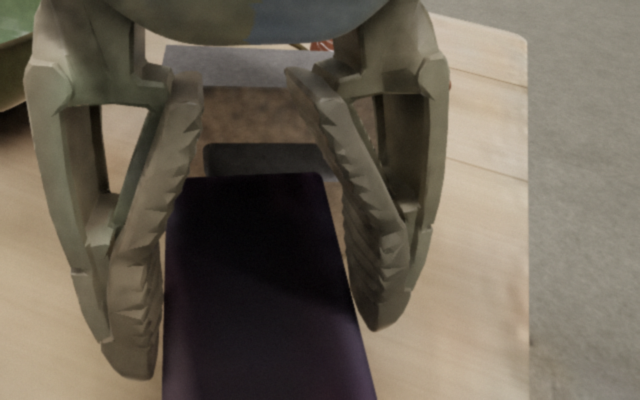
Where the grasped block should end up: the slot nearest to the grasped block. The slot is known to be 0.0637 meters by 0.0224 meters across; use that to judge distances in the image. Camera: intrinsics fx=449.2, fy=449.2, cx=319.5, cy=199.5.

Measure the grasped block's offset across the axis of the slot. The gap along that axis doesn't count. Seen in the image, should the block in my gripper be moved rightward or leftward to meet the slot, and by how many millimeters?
Rightward, 14.2 mm
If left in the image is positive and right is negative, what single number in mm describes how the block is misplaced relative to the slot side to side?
+14.2 mm
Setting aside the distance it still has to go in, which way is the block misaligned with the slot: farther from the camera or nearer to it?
Farther
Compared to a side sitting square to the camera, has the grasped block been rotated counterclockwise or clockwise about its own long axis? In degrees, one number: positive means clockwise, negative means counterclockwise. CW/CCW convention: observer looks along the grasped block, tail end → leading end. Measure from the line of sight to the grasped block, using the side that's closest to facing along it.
5
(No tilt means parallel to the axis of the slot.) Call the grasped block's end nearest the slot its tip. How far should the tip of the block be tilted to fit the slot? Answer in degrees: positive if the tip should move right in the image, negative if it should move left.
+2°
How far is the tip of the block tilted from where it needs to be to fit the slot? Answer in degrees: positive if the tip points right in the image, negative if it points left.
-2°
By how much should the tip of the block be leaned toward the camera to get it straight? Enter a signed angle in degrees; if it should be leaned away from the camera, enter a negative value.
-9°
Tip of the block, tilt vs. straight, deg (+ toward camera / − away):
9°
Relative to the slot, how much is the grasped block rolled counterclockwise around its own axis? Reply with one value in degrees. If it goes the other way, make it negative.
0
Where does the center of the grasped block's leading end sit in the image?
(246, 187)
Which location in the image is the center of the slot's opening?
(277, 163)
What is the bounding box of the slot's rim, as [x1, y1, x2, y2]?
[201, 143, 350, 183]
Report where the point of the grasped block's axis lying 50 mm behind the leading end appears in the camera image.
(258, 295)
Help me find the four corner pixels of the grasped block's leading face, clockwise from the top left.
(168, 175), (319, 169), (313, 198), (173, 206)
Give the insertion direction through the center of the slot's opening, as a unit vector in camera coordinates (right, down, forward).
[-0.15, -0.68, 0.71]
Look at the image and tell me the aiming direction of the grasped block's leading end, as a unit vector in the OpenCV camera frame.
[-0.18, -0.78, 0.59]
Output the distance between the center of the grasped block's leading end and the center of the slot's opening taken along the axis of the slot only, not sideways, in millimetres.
12.4 mm
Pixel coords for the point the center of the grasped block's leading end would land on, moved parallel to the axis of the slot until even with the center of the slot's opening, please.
(245, 169)
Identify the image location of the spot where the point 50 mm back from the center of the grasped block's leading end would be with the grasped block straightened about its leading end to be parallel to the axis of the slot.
(252, 284)
